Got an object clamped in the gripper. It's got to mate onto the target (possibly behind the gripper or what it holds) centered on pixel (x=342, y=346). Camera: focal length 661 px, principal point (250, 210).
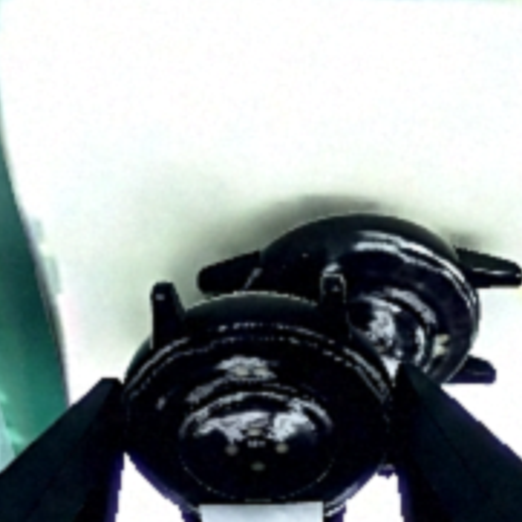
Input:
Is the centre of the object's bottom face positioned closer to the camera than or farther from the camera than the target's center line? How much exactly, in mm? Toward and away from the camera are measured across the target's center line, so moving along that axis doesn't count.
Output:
farther, 3 mm
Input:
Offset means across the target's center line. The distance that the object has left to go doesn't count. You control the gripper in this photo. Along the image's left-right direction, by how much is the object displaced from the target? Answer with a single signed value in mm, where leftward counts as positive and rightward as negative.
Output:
+15 mm
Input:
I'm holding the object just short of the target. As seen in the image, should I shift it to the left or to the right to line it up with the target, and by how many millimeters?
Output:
To the right, 15 mm
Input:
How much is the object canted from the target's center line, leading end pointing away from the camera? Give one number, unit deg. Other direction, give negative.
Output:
7
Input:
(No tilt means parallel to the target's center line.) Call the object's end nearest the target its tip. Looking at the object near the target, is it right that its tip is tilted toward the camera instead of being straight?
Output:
No
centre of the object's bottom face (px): (257, 394)
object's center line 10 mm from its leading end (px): (256, 439)
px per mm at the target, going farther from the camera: 4.0
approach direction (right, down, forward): [0.00, -0.57, 0.82]
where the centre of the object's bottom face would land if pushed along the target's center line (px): (257, 366)
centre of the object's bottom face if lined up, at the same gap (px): (346, 374)
